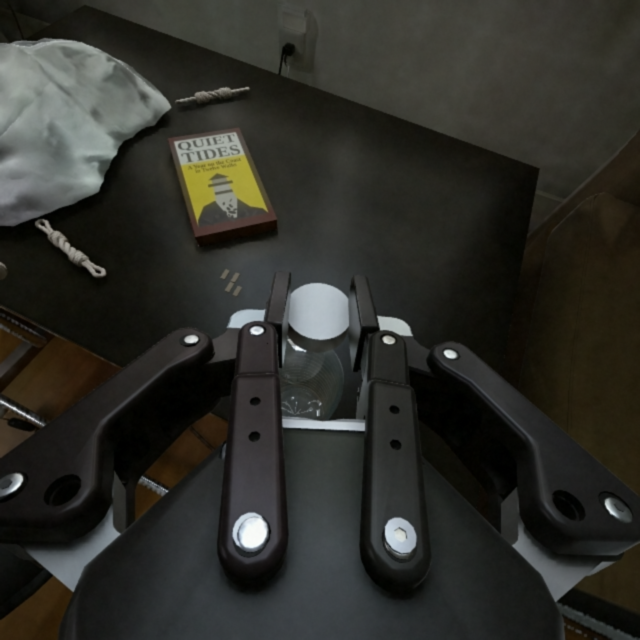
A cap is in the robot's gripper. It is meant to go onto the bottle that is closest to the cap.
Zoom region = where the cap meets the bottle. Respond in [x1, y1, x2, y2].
[220, 250, 360, 390]
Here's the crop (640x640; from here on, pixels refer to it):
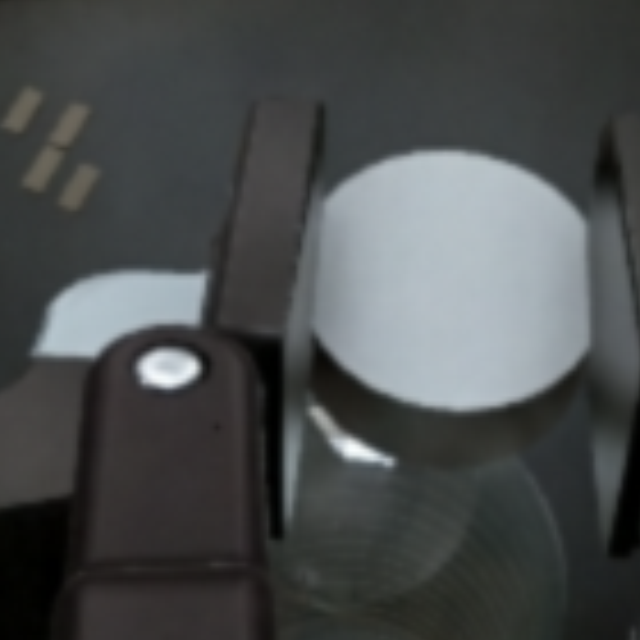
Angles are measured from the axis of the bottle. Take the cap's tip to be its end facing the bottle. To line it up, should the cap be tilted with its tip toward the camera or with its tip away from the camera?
Tilt it 7° with its tip away from the camera.
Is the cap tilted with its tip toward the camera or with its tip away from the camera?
It's tilted 7° with its tip toward the camera.
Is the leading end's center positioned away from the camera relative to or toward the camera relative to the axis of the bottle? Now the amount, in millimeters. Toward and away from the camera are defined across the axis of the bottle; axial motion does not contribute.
away, 8.7 mm
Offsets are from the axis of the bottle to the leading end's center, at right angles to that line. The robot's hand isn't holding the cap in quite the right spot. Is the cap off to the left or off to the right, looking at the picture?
It's off to the right.
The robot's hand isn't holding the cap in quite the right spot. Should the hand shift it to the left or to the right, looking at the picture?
It should shift it to the left.
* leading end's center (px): (442, 338)
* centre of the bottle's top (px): (364, 469)
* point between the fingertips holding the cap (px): (456, 197)
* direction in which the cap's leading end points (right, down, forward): [-0.09, 0.53, 0.84]
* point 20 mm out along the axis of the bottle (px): (369, 399)
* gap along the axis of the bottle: 17.2 mm
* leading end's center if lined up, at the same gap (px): (368, 410)
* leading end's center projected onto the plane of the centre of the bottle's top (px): (431, 403)
